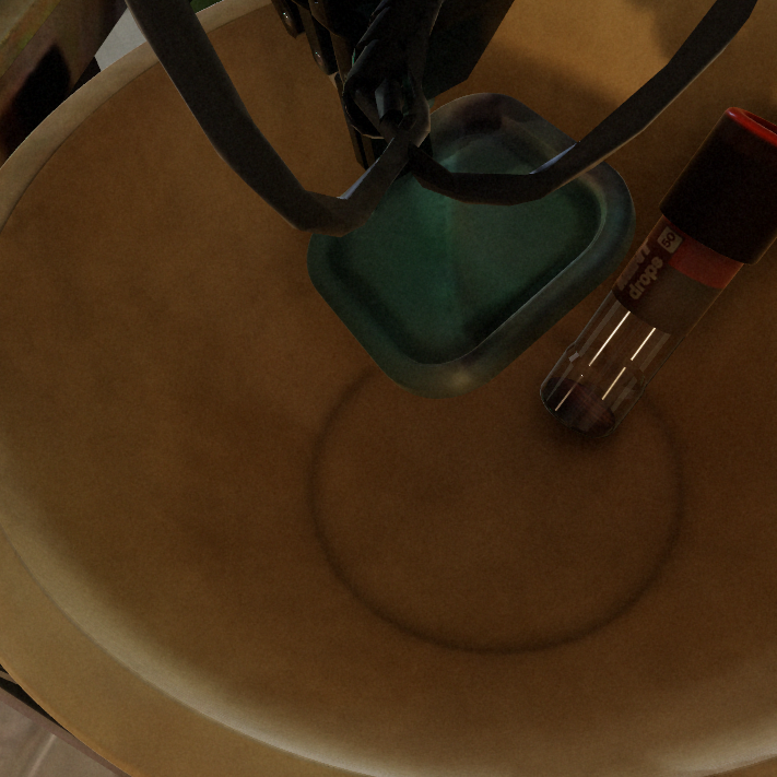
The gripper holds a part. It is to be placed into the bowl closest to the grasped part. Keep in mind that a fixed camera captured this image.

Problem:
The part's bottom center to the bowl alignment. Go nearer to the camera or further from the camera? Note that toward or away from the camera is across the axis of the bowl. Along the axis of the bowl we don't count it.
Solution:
nearer
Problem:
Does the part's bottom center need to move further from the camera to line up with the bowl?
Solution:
no
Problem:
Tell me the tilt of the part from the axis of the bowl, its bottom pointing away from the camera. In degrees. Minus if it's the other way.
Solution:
12
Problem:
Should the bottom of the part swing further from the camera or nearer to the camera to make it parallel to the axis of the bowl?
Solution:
nearer
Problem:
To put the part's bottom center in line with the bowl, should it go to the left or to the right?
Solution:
right
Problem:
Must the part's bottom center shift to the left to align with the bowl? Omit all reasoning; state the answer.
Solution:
no
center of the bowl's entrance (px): [488, 344]
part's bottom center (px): [461, 241]
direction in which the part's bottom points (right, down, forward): [0.45, 0.41, 0.79]
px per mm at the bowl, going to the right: 3.1
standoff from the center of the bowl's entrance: 21 mm
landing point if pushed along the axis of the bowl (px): [464, 287]
